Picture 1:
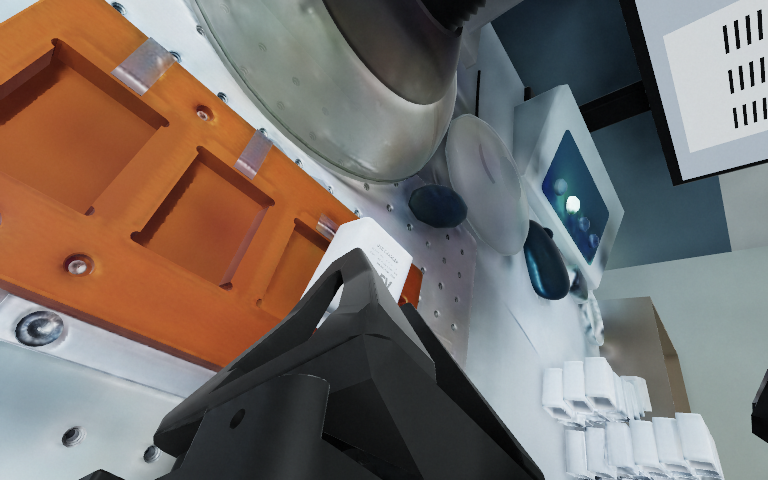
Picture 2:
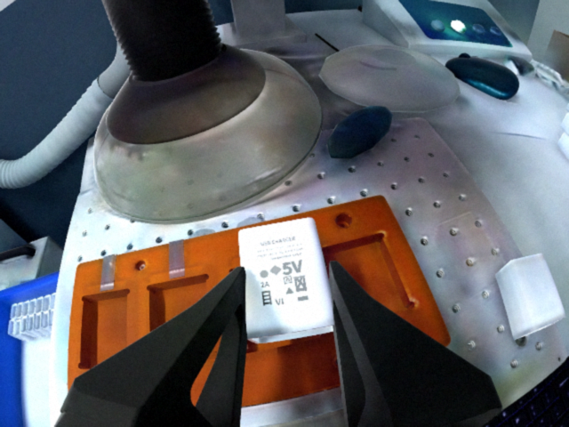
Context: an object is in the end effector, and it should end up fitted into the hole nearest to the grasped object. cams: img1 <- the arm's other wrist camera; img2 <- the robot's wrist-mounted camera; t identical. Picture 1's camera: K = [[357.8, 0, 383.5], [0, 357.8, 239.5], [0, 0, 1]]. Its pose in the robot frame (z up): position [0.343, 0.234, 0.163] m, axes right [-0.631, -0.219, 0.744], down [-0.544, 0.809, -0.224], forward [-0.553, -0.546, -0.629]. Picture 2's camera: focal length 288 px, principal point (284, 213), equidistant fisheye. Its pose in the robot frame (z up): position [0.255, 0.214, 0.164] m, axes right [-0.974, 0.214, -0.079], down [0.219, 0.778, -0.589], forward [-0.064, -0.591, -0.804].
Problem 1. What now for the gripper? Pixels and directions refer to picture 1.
Swing the object's tail end 3.4 deg up in the image and 5.6 deg farther from the camera, pivoting on its leading end. Twist it 4.3 deg counterclockwise, as seen from its tail end. Shift the object 6.6 mm up in the image and 6.6 mm closer to the camera. Then guide it straight in.
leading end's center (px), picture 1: (342, 285)
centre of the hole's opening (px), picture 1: (309, 278)
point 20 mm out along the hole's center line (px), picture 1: (337, 271)
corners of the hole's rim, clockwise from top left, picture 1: (295, 215), (350, 257), (323, 342), (254, 306)
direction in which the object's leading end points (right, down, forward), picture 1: [-0.69, 0.16, 0.70]
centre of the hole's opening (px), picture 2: (271, 301)
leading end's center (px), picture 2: (287, 289)
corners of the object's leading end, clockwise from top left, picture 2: (247, 249), (313, 238), (333, 331), (258, 343)
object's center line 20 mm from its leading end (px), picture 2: (283, 276)
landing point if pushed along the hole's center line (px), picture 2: (289, 299)
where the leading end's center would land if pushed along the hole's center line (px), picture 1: (322, 289)
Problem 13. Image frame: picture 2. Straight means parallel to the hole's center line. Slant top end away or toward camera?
away
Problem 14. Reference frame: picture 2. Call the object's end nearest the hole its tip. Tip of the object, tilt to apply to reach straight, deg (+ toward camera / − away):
6.0°
